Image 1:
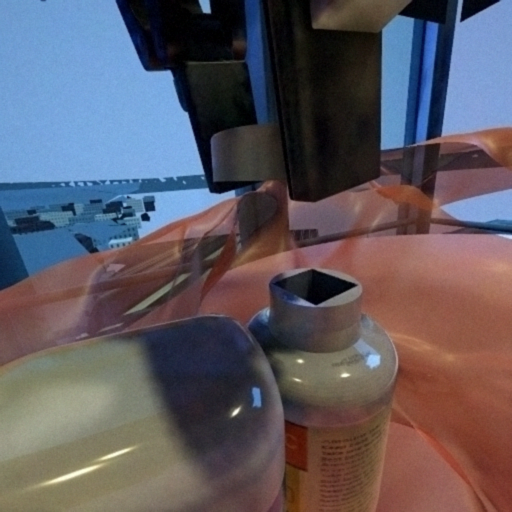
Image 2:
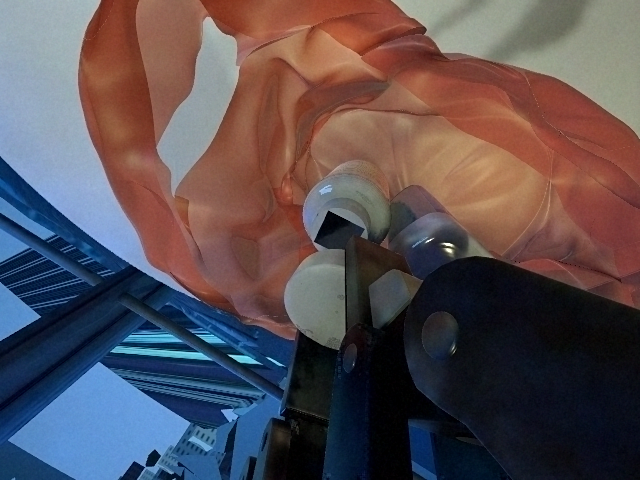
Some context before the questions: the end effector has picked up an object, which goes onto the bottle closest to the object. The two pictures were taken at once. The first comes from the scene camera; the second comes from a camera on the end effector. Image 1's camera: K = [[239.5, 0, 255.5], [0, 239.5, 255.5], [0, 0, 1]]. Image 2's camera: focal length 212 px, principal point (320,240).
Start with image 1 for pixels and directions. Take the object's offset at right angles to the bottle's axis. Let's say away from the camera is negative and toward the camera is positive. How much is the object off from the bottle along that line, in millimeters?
+4.1 mm

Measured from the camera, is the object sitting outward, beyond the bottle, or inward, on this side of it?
Inward

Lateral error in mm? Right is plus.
-9.9 mm

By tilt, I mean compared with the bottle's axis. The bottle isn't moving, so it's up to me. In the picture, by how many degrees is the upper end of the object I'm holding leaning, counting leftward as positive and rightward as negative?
-2°

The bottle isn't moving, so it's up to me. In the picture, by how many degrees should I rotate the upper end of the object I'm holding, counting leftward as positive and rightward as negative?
2°
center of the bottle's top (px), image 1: (313,284)
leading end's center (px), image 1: (281,180)
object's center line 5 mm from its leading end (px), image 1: (281,161)
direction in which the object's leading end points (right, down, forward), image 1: [0.02, 0.95, 0.30]
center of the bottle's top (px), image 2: (338,235)
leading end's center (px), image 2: (340,292)
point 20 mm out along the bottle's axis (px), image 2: (330,254)
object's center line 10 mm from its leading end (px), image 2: (334,310)
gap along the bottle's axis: 35.2 mm
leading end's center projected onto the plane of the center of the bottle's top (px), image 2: (351,249)
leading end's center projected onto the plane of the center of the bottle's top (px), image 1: (284,288)

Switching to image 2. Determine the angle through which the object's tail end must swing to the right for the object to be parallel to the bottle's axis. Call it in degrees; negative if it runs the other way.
2
